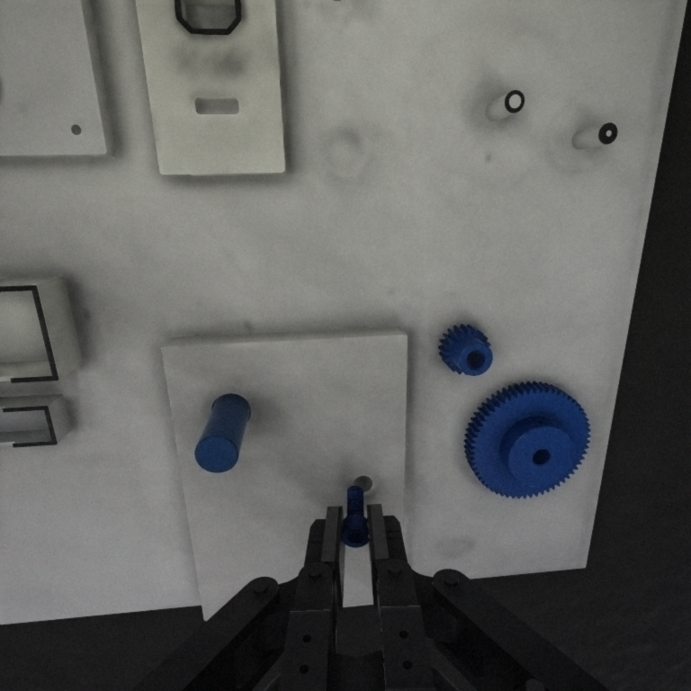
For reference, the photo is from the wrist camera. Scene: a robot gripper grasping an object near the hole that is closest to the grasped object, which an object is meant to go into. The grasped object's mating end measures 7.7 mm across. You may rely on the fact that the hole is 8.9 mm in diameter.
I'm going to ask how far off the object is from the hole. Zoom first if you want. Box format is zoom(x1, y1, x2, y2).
zoom(310, 470, 410, 570)
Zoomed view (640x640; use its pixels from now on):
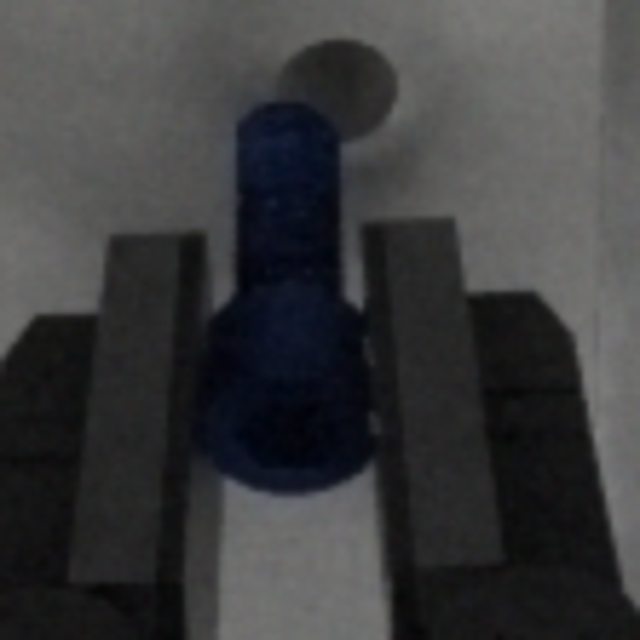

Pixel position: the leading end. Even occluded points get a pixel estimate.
(287, 136)

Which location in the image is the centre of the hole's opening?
(336, 93)

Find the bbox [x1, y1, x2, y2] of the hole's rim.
[276, 41, 396, 144]

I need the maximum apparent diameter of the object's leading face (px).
106

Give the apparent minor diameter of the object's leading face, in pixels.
76

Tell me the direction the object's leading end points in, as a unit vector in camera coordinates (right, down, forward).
[0.02, -0.47, 0.88]

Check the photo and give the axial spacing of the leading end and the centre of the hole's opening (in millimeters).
1

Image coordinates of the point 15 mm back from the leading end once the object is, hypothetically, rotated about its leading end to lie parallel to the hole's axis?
(313, 267)

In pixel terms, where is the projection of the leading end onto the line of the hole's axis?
(338, 103)

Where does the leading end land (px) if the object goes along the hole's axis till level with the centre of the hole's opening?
(286, 125)

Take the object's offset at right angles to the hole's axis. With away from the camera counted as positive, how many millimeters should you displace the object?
-2 mm

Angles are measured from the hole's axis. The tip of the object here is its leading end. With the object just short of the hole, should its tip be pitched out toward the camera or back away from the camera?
Back away from the camera

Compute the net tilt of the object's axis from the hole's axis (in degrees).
12
